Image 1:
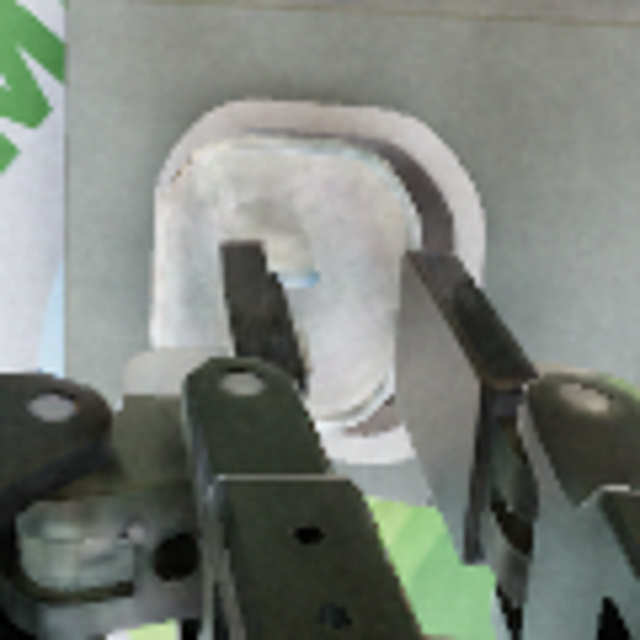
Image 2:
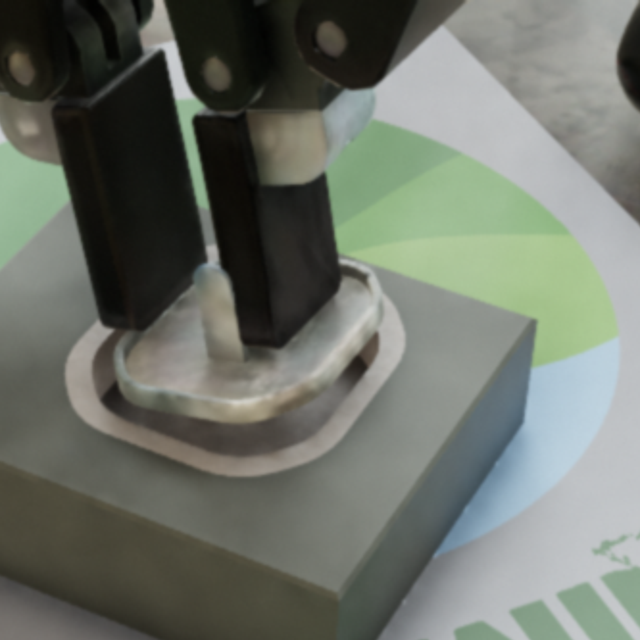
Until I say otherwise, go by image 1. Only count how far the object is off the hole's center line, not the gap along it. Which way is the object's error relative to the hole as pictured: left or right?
Left

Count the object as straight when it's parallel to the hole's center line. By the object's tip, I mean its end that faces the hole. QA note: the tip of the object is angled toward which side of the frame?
Left
